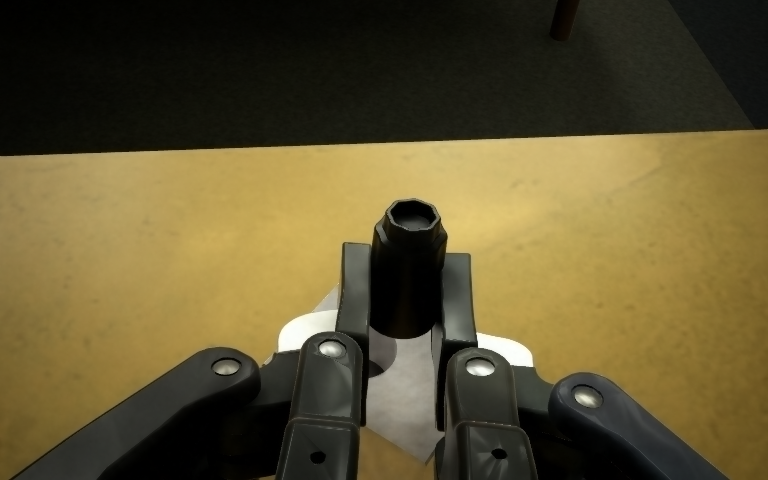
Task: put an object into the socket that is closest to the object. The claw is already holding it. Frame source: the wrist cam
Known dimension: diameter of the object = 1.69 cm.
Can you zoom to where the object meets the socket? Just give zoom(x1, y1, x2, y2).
zoom(210, 140, 520, 450)
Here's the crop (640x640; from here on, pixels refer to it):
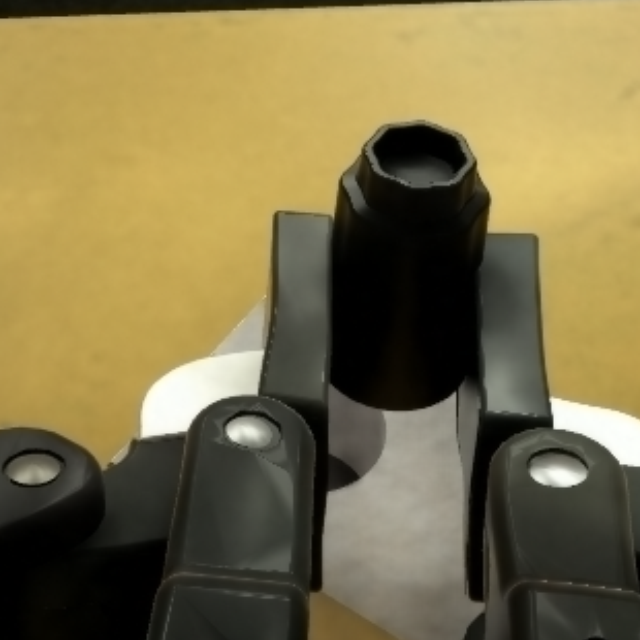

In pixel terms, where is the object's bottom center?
[392, 357]

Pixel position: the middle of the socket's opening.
[307, 426]

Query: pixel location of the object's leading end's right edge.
[468, 367]

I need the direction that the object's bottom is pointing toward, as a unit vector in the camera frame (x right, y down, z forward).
[-0.08, 0.76, 0.65]

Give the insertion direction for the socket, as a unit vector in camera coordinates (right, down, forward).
[-0.09, 0.68, 0.73]

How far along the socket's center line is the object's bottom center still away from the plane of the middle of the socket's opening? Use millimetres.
21 mm

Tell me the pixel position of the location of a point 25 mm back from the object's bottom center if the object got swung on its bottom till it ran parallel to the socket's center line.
[418, 204]

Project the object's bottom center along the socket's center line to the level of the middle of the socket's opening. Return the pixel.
[374, 465]

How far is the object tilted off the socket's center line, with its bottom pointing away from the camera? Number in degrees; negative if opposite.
-6

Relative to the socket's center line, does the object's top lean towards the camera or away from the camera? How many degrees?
Away, 6 deg

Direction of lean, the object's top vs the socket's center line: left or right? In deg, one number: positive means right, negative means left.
-1

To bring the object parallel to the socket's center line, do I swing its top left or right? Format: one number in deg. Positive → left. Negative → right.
-1

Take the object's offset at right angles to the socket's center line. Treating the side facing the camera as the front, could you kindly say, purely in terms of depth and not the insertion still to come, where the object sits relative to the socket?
In front of it

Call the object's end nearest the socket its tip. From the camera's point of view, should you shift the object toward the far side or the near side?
The far side

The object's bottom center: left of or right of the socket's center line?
Right

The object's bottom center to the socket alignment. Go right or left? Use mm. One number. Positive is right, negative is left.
-9
